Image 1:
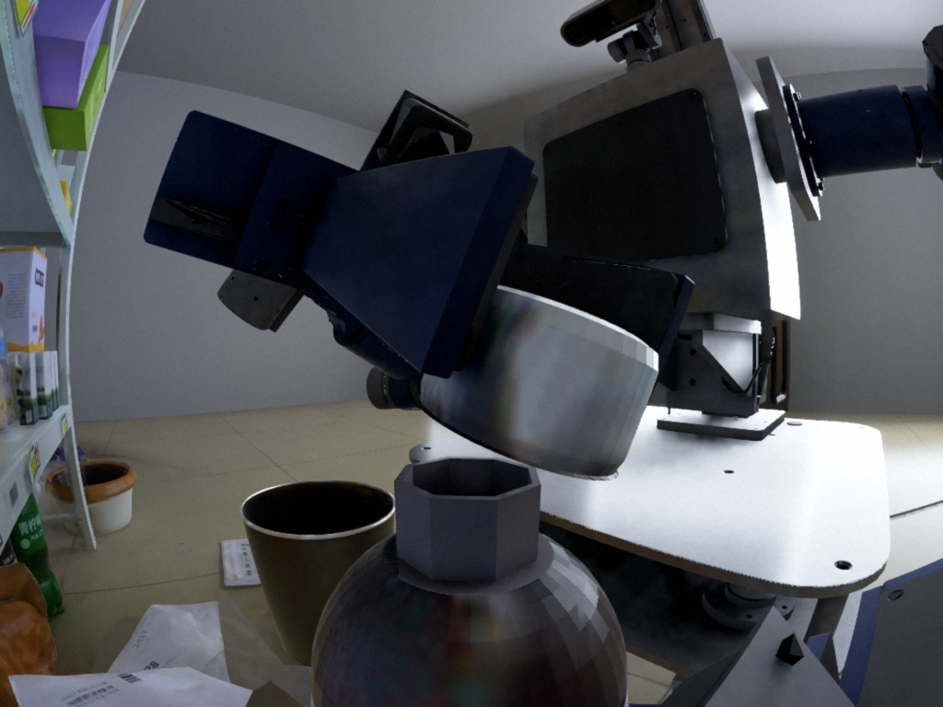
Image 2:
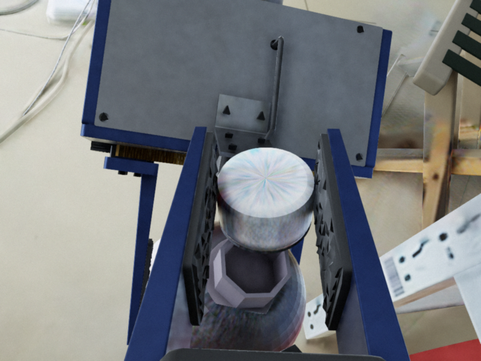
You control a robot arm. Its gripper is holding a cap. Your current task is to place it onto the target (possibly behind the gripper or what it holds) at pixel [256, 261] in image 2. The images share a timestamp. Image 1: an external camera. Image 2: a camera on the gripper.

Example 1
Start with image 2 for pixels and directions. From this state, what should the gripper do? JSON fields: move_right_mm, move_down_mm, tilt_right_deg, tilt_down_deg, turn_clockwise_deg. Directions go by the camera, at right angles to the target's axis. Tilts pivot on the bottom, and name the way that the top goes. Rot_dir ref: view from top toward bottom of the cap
{"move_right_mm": -0.8, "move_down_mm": 13.5, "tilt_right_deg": 15, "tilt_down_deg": 14, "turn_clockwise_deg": 0}
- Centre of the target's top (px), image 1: [468, 474]
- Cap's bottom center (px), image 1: [518, 433]
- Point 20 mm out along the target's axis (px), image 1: [468, 362]
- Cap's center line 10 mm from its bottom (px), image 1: [542, 370]
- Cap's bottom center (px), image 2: [264, 214]
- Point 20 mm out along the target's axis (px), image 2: [272, 240]
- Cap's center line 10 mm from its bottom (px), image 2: [265, 195]
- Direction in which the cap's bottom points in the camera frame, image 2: [0.04, 0.69, 0.73]
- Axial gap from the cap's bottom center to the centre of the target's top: 9.8 mm
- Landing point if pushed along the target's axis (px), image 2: [257, 226]
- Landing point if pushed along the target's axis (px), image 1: [517, 495]
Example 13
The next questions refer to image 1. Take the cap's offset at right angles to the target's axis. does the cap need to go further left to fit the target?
yes
